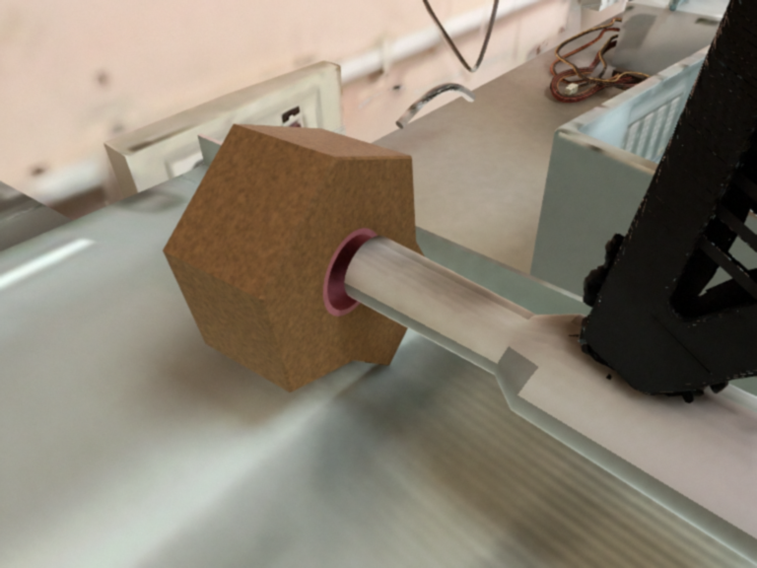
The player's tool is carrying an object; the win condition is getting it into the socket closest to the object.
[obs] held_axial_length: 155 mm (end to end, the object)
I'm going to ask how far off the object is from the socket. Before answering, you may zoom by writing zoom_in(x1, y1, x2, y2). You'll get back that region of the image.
zoom_in(290, 140, 620, 470)
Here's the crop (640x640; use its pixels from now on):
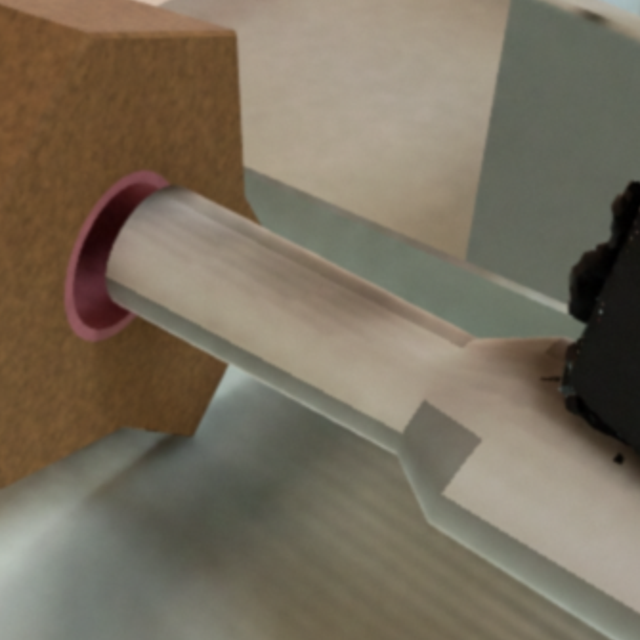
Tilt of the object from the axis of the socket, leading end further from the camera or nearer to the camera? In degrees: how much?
1° further
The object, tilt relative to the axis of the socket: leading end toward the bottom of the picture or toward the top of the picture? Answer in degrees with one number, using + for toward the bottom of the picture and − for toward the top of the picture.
-5
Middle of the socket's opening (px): [124, 255]
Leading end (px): [150, 244]
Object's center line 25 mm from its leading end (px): [325, 340]
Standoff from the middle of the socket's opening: 2.5 mm
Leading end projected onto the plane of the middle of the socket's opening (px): [134, 237]
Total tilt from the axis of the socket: 5°
